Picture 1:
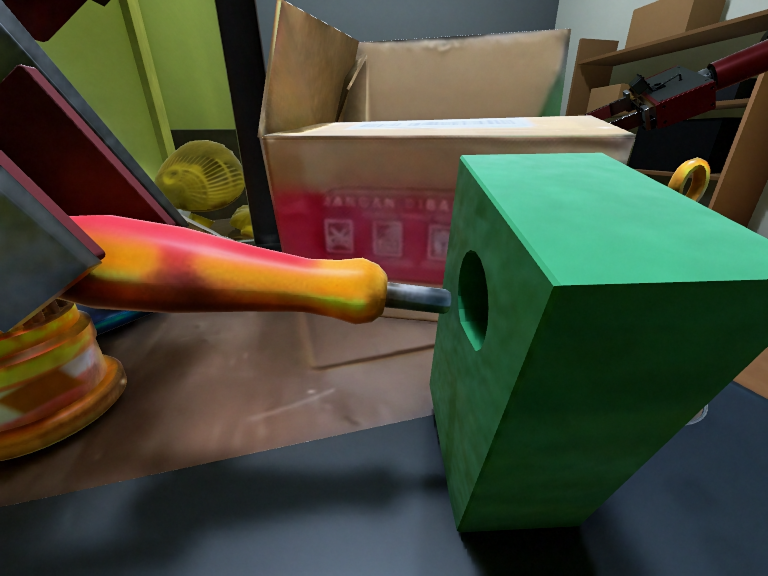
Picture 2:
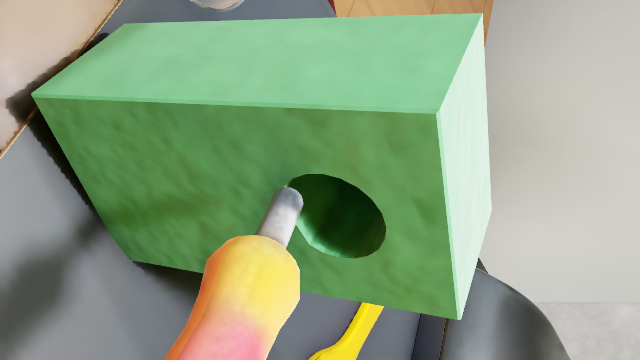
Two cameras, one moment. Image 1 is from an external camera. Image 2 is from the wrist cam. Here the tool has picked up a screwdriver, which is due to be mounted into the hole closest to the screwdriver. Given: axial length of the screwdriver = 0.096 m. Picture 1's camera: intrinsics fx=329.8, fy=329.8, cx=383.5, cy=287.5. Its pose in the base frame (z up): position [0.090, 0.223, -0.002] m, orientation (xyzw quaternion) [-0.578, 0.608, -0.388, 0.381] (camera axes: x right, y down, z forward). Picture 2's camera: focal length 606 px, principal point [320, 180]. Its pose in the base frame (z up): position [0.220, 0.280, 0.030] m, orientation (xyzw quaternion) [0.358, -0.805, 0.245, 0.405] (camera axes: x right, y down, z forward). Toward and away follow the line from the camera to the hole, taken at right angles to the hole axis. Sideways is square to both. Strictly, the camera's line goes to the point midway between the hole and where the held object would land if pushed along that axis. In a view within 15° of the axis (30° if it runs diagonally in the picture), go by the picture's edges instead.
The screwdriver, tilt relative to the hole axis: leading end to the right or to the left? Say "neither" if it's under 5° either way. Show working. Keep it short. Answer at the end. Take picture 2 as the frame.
Leading end at [289, 197]
30 mm back along its center line: [236, 318]
If it were straight, that would be at [211, 319]
The difference has a component of 21.5 px to the right
At about 6.36 px/mm, that's 21.5 / 6.36 = 3.4 mm
Its rear end leans asin(3.4 / 30) = 7° that way, so its leading end points to the left
Final answer: Left
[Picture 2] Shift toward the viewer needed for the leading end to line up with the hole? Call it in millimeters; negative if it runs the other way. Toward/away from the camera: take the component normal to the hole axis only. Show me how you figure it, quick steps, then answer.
Picture 2: leading end at [289, 197], hole at [331, 218]
Picture 1: leading end at [447, 301], hole at [470, 300]
Let g be the gap along the axis, d the offset away from picture 2's camera, and s the offset to the right in picture 2
s ≈ -9.1 mm
In picture 2 it looks 0.5 mm out along the axis: 0.76 g + 0.65 d + 0.03 s = 0.5
In picture 1 it looks 0.1 mm across the axis (down is positive): 0.97 d - 0.26 s = 0.1
Solving: g = 3.0 mm, d = -2.3 mm
Final answer: -2.3
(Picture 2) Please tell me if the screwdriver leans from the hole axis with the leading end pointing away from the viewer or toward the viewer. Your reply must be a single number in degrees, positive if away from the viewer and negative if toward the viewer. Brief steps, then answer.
If it were straight, the screwdriver would be seen about 50° from end-on
It's seen about 43° from end-on
Its rear end leans 50 - 43 = 7° toward the viewer, so its leading end points away from the viewer
Final answer: 7
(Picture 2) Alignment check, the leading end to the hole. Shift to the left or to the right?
Right
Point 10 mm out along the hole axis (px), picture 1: [426, 302]
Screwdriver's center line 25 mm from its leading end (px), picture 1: [349, 290]
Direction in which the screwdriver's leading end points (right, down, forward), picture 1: [0.99, 0.12, 0.10]
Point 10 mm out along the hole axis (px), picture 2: [312, 253]
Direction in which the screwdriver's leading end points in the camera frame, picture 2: [0.23, -0.60, 0.76]
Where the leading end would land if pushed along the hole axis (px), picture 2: [295, 187]
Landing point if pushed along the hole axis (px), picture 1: [460, 301]
